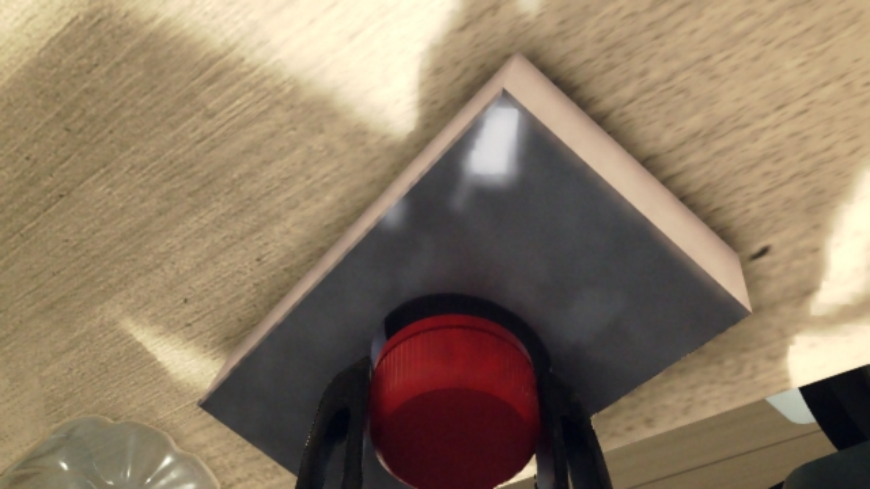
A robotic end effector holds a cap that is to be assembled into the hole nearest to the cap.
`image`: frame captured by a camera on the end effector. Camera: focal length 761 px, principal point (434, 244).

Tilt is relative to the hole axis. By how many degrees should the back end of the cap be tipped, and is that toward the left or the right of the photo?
11.4°, toward the left.

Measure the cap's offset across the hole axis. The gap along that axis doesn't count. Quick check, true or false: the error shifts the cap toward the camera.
True

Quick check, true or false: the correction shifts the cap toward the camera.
False

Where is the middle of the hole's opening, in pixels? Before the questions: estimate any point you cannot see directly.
(459, 369)

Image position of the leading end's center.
(453, 378)

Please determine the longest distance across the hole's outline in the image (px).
184 px

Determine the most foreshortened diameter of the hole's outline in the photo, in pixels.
139 px

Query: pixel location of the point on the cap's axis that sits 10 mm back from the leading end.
(454, 415)

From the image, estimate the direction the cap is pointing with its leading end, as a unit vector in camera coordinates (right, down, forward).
[0.01, -0.52, 0.85]

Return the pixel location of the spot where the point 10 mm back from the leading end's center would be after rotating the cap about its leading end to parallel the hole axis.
(443, 414)

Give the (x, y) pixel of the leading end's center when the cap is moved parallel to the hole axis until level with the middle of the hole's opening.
(458, 361)
